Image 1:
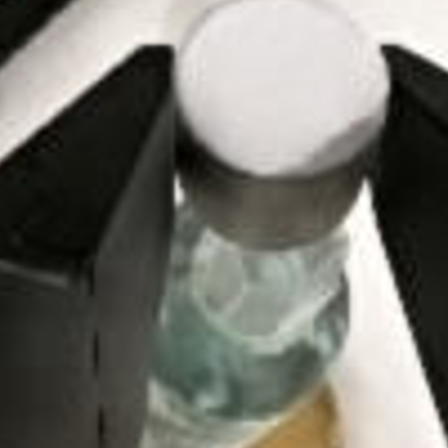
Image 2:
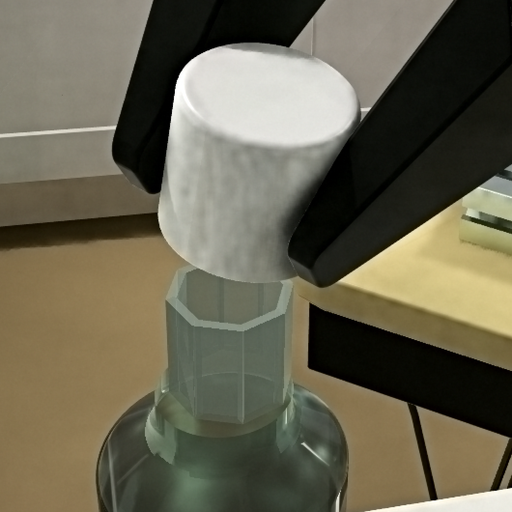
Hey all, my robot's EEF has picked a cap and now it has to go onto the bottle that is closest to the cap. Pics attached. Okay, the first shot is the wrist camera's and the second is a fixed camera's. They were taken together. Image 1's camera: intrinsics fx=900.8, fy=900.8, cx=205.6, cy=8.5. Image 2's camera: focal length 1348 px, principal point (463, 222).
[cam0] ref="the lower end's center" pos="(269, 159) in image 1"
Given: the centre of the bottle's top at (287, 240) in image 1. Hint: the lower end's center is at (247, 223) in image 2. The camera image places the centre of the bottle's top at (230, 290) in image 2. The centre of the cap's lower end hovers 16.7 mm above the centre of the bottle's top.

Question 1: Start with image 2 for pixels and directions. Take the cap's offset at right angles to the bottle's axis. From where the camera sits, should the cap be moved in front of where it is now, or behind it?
behind
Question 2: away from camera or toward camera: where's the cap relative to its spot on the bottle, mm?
toward camera, 7 mm
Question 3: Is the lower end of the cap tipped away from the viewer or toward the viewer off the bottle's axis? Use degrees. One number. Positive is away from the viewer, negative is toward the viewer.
6
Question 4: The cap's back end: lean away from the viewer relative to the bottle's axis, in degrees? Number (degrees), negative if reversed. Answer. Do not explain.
-6
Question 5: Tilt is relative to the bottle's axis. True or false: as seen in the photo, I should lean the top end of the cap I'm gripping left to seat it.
True
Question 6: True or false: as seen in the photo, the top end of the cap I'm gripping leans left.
False
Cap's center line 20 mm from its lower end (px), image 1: (280, 80)
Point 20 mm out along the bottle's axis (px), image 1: (327, 185)
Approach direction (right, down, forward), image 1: [-0.16, 0.54, 0.83]
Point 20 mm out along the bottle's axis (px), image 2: (229, 172)
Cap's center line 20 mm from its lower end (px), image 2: (269, 99)
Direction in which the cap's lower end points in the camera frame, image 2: [-0.23, 0.75, 0.62]
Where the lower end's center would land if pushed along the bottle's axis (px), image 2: (247, 322)
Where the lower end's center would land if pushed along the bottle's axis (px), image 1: (242, 208)
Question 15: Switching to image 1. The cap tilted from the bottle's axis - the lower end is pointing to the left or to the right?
Right
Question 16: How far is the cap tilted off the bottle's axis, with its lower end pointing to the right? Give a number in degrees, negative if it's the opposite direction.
9
